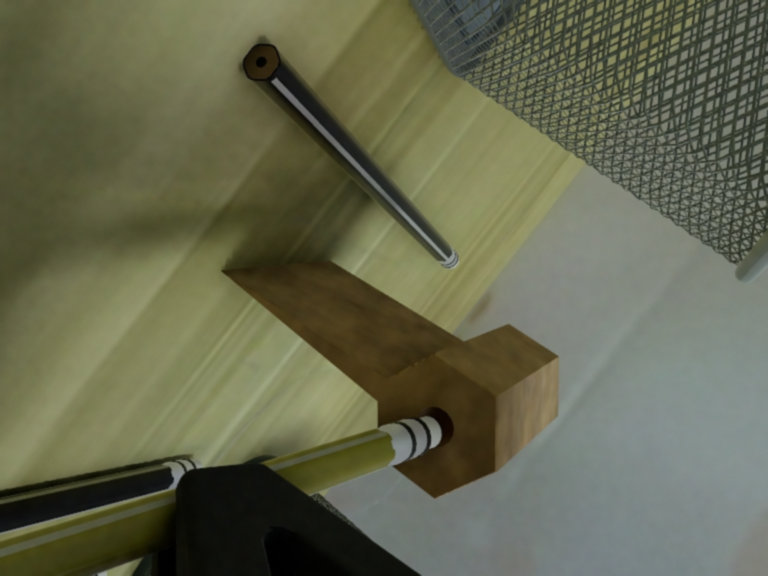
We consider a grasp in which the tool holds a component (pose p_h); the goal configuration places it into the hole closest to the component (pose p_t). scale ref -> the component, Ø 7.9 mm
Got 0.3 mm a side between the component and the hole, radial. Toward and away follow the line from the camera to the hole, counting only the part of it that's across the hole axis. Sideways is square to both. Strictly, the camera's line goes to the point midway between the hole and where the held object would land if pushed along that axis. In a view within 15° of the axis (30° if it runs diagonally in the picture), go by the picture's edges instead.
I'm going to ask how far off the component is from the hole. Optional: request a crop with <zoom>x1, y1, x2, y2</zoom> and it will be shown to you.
<zoom>310, 360, 460, 510</zoom>
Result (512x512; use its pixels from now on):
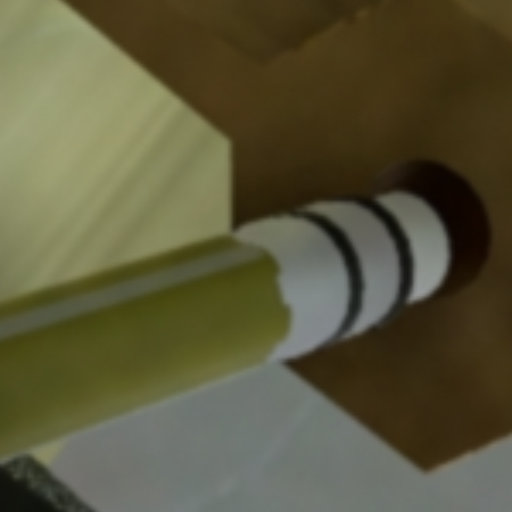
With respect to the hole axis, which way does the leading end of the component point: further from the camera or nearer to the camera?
Nearer
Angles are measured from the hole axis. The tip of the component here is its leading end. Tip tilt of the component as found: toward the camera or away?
As found, the tip is tilted 9° toward the camera.
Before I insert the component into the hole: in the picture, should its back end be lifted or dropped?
Dropped
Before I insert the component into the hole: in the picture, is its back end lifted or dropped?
Lifted
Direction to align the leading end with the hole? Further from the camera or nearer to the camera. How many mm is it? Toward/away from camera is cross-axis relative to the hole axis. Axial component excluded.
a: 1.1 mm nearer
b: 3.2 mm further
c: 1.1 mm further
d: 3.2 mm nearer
a
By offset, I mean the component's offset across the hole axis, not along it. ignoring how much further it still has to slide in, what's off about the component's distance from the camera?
it's too far
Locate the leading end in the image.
x=409, y=243
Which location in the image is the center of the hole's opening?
x=424, y=229
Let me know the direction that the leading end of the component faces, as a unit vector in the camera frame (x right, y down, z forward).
[0.61, -0.05, 0.79]
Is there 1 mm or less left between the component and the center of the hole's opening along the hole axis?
Yes
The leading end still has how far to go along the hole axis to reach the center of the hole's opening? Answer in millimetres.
0.7 mm
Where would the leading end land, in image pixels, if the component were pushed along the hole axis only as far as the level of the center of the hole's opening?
x=413, y=241
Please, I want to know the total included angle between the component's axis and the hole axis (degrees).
12°
